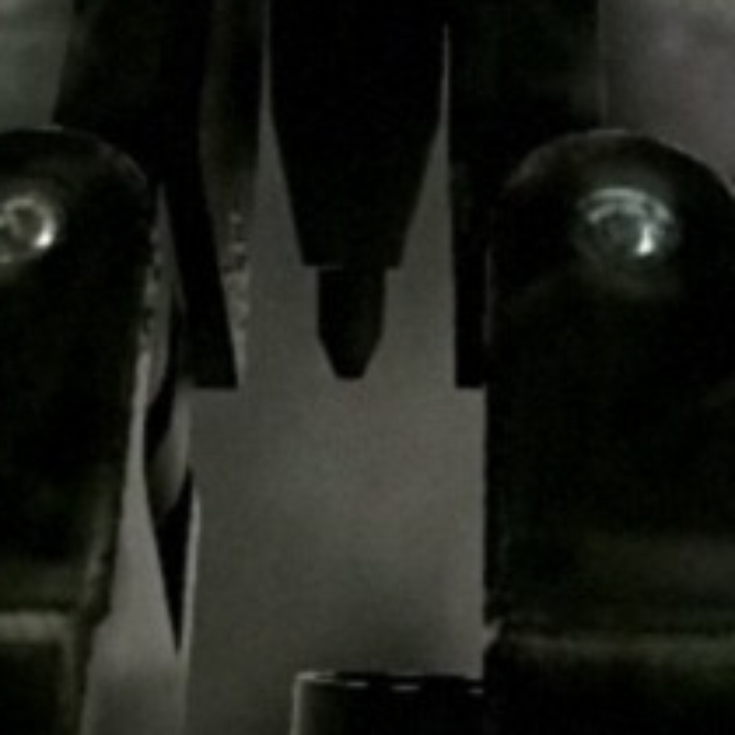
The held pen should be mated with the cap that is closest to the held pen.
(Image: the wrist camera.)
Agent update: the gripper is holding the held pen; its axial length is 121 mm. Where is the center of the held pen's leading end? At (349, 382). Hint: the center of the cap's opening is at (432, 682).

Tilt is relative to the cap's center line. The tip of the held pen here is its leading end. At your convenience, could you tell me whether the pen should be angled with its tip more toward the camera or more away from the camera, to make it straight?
Toward

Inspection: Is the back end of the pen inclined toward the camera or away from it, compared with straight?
The back end is inclined 8° toward the camera.

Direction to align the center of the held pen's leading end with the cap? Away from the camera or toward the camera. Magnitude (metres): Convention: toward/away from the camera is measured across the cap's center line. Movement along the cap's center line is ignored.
Unclear from this view: probably between 0.0100 m toward and 0.0050 m away. I'd look again from closer, or from another side.
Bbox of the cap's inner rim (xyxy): [313, 674, 552, 691]
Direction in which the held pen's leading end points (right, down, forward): [-0.03, 0.99, -0.15]
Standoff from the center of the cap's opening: 0.0166 m
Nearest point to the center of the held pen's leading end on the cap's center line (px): (437, 385)
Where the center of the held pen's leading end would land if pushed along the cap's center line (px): (341, 677)
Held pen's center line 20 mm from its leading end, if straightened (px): (358, 52)
